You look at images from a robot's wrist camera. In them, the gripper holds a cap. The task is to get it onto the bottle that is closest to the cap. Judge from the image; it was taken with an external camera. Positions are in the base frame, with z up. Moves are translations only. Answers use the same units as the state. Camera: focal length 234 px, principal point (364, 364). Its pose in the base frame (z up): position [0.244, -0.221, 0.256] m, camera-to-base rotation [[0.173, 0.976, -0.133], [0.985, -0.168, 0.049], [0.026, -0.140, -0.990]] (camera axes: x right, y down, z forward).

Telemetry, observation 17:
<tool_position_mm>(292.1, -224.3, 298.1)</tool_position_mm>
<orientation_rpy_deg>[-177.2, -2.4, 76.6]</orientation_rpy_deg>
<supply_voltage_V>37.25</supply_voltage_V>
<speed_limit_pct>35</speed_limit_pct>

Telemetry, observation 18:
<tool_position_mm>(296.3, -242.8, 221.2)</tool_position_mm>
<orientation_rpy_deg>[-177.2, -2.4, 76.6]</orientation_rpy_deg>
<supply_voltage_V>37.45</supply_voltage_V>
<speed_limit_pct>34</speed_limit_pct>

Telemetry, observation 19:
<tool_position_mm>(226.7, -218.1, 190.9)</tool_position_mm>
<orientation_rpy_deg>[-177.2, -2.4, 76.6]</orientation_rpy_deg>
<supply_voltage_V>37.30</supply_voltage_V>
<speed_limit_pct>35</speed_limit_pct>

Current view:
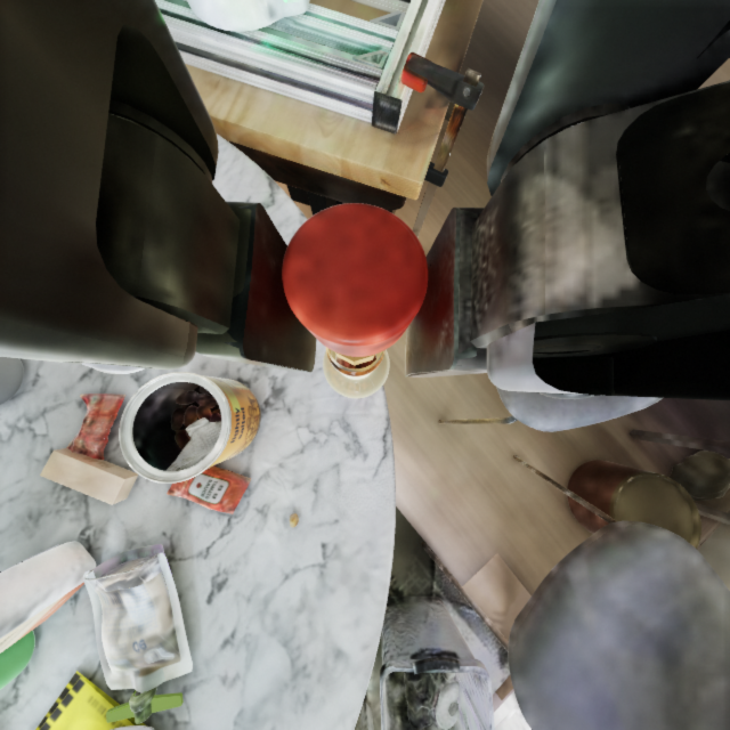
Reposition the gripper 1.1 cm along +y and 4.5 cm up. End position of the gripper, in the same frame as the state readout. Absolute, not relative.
(226.7, -207.1, 235.9)
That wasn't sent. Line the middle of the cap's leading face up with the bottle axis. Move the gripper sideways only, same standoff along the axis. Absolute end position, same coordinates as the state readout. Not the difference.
(225.0, -218.6, 190.9)
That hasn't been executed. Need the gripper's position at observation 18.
(296.3, -242.8, 221.2)
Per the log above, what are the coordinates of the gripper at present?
(226.7, -218.1, 190.9)
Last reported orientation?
[-177.2, -2.4, 76.6]
